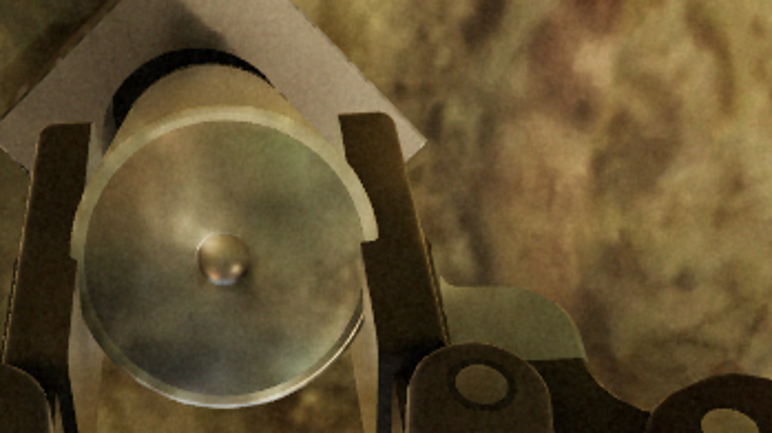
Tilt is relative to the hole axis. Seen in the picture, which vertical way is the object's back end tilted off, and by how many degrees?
Up, 5°
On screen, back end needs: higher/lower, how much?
Lower, 5°
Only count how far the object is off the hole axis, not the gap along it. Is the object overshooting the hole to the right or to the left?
right
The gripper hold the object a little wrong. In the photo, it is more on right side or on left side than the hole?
Right side
